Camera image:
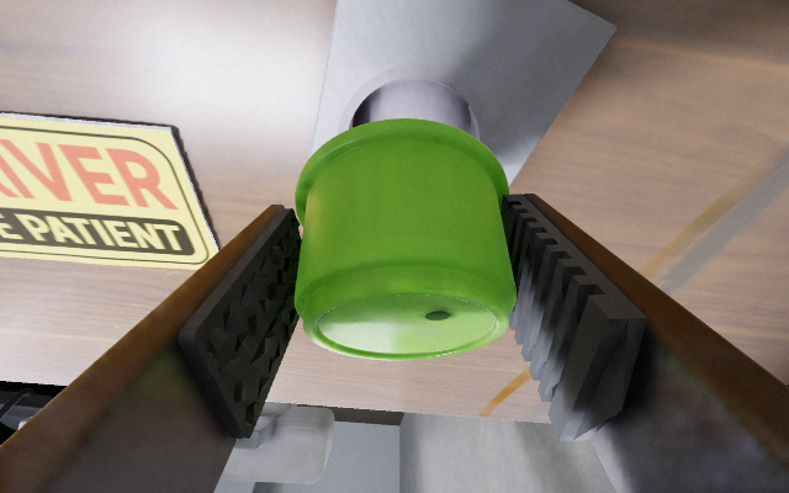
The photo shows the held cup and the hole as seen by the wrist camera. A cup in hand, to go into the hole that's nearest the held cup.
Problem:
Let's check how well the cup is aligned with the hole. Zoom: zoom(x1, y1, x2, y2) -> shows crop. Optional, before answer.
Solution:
zoom(70, 0, 560, 490)
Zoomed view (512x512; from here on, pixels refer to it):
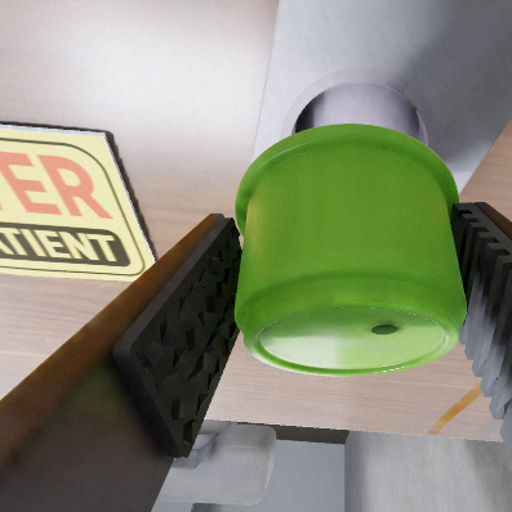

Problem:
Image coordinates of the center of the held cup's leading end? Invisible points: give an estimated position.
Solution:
[346, 219]

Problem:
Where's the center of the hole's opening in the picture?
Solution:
[357, 157]

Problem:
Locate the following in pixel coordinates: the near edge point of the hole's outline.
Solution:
[356, 80]

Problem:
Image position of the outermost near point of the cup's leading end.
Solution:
[341, 121]

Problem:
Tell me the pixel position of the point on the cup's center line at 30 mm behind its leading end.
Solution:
[350, 342]

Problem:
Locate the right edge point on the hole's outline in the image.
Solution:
[427, 154]

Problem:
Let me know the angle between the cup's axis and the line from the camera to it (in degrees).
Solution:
48 degrees

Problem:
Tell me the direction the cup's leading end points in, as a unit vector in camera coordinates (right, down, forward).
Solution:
[-0.01, -0.82, 0.57]

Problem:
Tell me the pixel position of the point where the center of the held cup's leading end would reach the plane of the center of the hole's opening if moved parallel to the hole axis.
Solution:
[346, 137]

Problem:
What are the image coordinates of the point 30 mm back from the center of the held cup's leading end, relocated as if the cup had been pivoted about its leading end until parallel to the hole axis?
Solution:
[345, 320]

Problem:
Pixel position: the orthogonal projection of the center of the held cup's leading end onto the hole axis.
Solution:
[363, 245]

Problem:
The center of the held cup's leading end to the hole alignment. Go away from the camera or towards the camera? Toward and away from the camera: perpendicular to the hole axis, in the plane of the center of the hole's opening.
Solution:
Away

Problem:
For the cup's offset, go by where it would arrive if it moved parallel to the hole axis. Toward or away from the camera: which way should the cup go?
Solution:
Away from the camera

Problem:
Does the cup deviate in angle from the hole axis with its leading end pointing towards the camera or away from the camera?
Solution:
Towards

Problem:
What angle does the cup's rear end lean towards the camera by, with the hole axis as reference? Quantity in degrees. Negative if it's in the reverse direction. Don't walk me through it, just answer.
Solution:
-15
